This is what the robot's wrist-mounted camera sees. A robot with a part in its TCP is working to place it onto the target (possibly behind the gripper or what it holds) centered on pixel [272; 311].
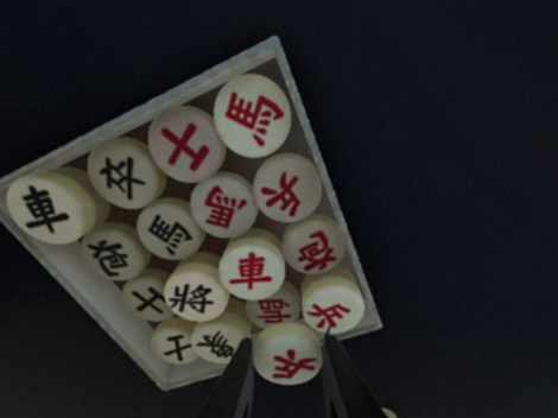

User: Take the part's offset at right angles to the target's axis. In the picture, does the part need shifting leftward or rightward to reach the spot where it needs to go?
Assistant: It needs shifting leftward.
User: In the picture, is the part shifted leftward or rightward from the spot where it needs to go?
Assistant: It's shifted rightward.
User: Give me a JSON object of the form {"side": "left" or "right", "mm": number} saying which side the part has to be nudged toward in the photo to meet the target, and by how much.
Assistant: {"side": "left", "mm": 7}
